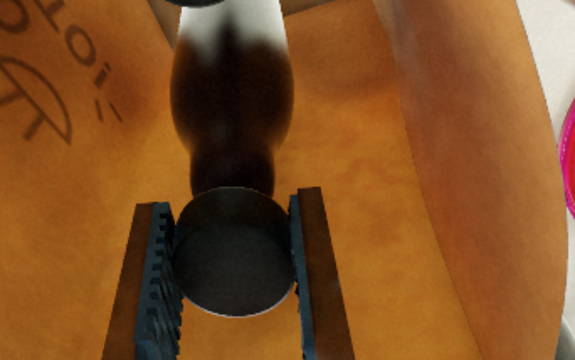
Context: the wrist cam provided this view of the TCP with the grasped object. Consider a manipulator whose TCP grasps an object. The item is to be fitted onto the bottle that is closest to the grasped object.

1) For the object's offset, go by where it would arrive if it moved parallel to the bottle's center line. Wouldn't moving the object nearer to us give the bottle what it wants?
No
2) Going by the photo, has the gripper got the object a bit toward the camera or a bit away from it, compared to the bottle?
A bit toward the camera, 4.5 mm.
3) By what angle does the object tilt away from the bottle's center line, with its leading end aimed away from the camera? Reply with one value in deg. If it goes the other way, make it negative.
0
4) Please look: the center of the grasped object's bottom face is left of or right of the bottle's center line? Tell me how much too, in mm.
right, 0.3 mm
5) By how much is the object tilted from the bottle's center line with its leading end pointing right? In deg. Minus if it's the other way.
2
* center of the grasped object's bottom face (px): x=234, y=233
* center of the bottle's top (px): x=232, y=197
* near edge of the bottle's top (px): x=232, y=168
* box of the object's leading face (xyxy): [175, 185, 293, 277]
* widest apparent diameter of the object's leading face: 118 px
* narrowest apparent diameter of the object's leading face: 91 px
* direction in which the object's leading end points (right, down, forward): [0.10, -0.44, 0.89]
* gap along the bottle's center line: 21.0 mm
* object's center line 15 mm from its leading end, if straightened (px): x=234, y=274
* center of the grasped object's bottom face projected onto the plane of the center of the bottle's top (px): x=233, y=185
